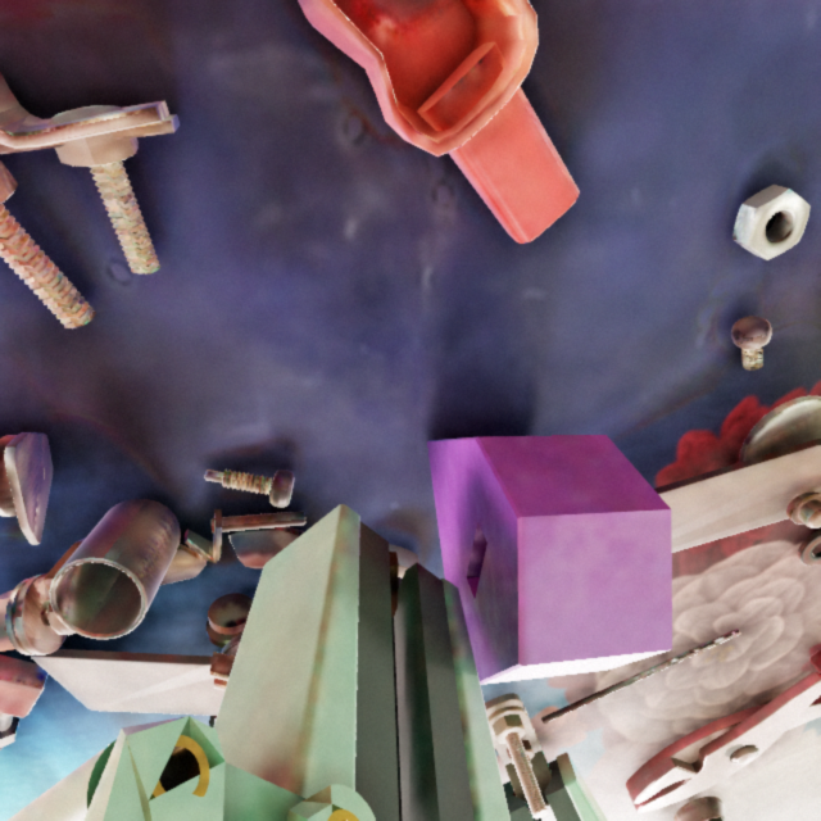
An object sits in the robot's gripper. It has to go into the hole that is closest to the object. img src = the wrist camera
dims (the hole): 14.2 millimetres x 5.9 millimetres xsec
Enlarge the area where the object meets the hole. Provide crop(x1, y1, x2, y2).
crop(310, 450, 520, 660)
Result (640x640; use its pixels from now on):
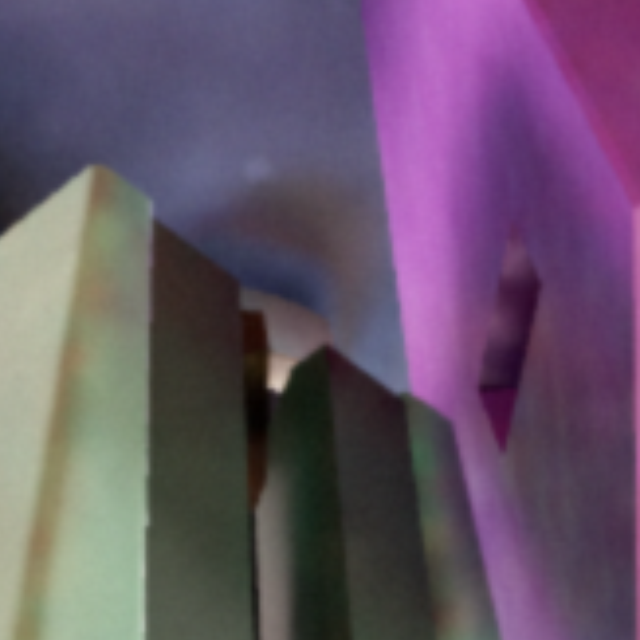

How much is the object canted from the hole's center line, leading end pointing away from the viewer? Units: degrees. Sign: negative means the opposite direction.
-6

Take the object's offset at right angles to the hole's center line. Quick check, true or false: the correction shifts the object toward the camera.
True

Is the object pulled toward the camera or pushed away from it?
pushed

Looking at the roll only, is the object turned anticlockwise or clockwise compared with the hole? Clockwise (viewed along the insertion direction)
anticlockwise

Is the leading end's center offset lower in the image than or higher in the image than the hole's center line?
lower

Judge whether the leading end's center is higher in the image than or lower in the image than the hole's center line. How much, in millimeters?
lower, 3 mm

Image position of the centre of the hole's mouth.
(507, 339)

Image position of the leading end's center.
(264, 411)

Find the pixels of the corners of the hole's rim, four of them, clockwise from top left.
(512, 218), (541, 284), (503, 458), (476, 389)

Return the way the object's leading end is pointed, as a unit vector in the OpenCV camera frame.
[0.99, -0.03, 0.13]

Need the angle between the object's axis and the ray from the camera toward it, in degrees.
85°

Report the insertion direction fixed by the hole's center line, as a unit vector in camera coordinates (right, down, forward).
[0.97, -0.01, 0.23]

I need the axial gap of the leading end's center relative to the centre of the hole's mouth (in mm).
14 mm

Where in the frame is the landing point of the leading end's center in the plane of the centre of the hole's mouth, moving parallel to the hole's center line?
(471, 396)

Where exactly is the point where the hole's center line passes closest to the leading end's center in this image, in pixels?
(288, 354)
